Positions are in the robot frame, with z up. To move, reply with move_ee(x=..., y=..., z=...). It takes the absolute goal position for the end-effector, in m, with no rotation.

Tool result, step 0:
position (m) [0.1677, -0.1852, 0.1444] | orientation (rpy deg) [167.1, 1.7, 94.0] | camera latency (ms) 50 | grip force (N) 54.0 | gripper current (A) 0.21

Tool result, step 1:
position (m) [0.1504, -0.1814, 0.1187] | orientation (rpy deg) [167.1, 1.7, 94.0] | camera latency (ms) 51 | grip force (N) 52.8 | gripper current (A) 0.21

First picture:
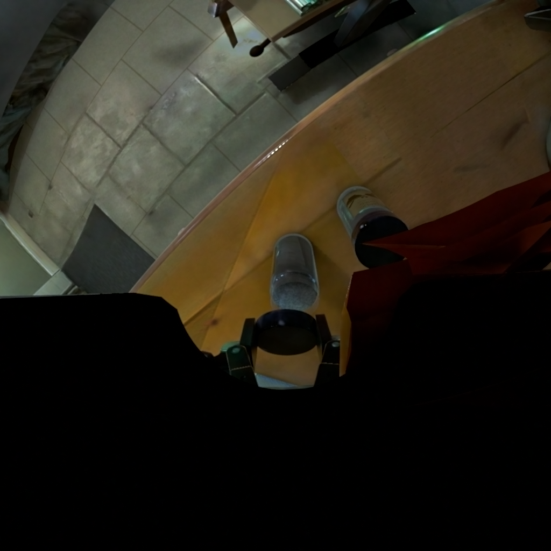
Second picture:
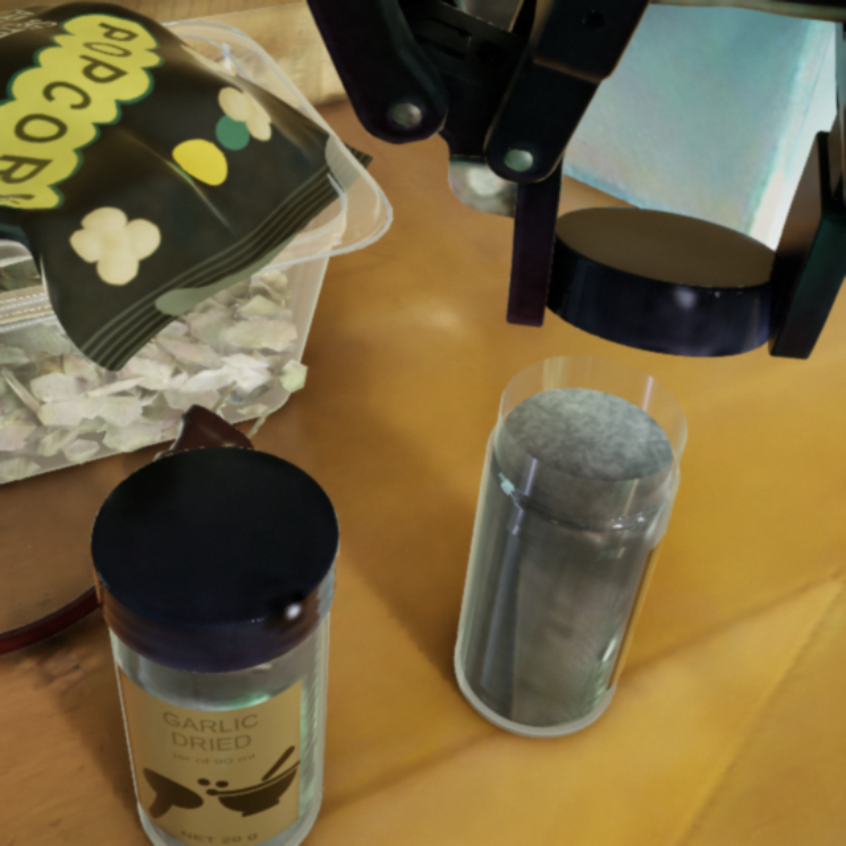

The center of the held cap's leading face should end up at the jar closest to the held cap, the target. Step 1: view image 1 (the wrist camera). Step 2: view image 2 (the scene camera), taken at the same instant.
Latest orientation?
[167.1, 1.7, 94.0]
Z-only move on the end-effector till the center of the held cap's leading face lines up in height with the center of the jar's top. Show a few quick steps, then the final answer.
Now at [0.1504, -0.1814, 0.1187]
Move by [0.0000, 0.0000, -0.0378]
x: 0.1504 + 0.0000 = 0.1504
y: -0.1814 + 0.0000 = -0.1814
z: 0.1187 - 0.0378 = 0.0809
Answer: move_ee(x=0.1504, y=-0.1814, z=0.0809)
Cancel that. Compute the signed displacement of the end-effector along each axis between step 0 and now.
[-0.0173, 0.0038, -0.0257]
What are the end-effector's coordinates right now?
[0.1504, -0.1814, 0.1187]
